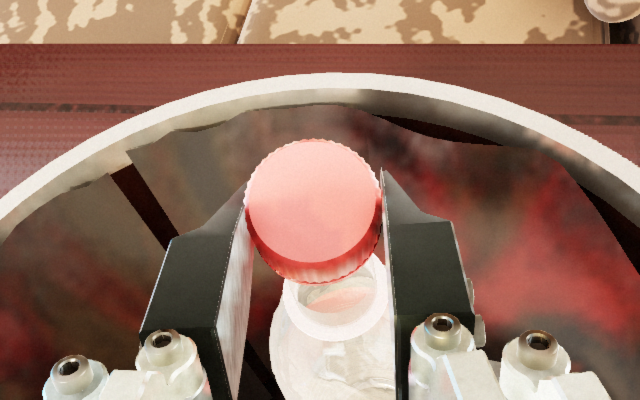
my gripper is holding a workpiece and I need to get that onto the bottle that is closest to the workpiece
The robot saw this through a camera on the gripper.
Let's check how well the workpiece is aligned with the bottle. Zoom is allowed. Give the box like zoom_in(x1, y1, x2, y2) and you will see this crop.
zoom_in(190, 100, 490, 400)
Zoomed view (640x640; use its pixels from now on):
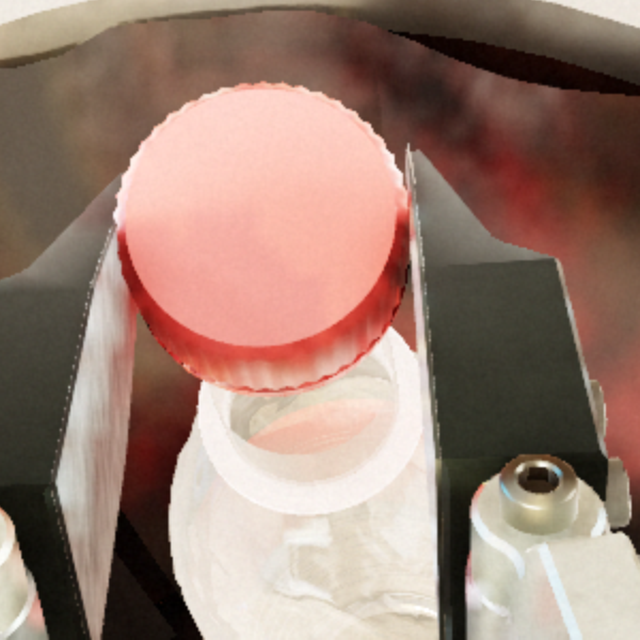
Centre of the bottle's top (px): (310, 400)
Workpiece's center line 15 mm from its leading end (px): (261, 221)
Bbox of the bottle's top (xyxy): [197, 300, 425, 511]
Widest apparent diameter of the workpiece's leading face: 272 px
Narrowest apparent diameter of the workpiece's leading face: 259 px
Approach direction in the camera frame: [0.14, 0.53, 0.83]
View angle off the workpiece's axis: 17°
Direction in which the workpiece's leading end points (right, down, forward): [0.06, 0.32, 0.95]
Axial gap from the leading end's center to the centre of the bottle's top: 44.8 mm
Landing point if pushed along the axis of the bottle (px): (317, 424)
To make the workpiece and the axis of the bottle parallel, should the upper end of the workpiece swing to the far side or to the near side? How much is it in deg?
Far side, 15°
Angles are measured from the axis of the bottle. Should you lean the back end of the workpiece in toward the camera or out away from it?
away
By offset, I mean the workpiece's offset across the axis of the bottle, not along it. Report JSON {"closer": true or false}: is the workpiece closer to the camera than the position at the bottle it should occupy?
{"closer": true}
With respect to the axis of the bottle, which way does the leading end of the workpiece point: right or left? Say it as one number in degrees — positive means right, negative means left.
-1
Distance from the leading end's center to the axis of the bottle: 3.8 mm
